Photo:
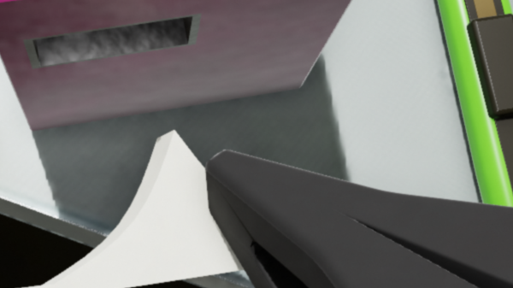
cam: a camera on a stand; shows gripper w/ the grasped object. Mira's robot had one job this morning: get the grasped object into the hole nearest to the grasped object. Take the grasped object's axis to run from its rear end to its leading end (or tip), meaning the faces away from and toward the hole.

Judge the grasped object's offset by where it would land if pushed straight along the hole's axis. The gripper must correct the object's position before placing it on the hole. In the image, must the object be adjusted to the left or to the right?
To the left
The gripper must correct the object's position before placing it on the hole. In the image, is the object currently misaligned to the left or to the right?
To the right
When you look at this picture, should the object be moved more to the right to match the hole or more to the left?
left
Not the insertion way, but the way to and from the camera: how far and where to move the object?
13 mm closer to the camera
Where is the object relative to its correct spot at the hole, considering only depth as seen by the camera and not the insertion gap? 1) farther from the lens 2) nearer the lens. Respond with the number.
1
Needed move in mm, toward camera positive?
13 mm
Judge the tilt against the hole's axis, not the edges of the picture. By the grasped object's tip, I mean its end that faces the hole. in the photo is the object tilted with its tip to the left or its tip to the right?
right
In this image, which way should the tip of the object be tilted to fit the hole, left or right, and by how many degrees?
Left, 3 degrees
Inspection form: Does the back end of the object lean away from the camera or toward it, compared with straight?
The back end leans 6° away from the camera.
